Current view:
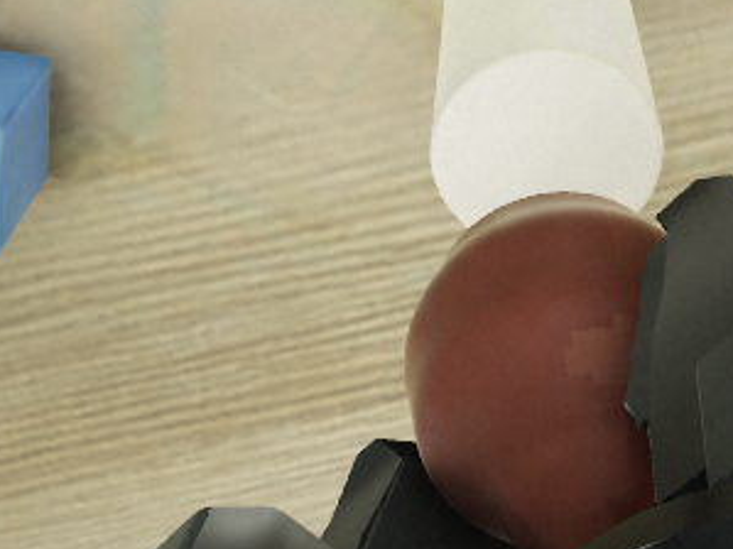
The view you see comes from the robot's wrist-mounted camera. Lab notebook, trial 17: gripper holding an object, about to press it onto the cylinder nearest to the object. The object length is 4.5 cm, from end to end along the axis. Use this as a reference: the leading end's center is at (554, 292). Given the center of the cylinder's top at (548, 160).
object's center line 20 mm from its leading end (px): (584, 421)
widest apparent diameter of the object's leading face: 245 px
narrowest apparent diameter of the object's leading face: 195 px
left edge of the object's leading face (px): (431, 308)
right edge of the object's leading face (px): (674, 275)
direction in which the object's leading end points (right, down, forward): [-0.17, -0.49, 0.85]
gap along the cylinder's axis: 27.1 mm
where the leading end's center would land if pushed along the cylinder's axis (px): (545, 163)
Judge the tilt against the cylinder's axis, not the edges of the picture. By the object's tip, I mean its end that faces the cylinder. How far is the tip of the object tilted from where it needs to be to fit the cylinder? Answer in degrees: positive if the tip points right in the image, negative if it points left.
-5°
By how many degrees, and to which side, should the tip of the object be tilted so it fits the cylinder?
5° to the right
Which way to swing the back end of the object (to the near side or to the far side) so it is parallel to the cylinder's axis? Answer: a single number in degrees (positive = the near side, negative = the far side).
+1
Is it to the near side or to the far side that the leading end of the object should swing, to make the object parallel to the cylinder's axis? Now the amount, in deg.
1 degree to the far side
